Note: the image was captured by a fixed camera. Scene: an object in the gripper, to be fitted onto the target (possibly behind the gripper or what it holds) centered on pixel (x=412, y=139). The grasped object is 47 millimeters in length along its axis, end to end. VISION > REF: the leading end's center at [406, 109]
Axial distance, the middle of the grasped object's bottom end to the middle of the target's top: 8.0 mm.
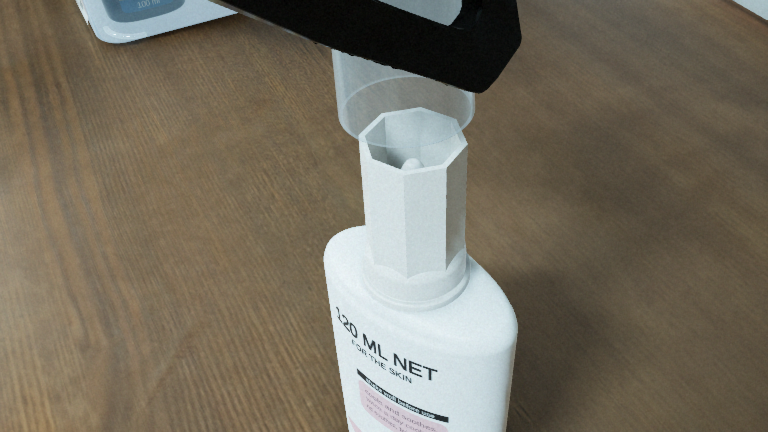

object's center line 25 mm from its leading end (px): [399, 9]
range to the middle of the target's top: 20.0 cm
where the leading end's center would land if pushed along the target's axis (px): [407, 137]

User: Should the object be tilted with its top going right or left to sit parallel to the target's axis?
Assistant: right

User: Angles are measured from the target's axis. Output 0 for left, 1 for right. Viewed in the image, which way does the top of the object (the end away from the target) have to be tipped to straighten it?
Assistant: 1

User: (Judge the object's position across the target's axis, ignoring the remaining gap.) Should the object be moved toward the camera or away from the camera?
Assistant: toward the camera

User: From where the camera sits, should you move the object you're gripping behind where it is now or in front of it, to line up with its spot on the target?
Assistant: In front

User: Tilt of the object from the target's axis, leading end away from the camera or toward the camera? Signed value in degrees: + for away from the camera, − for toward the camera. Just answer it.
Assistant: -4

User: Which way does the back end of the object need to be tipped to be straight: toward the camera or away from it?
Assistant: The back end needs to be tipped toward the camera.
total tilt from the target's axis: 5°
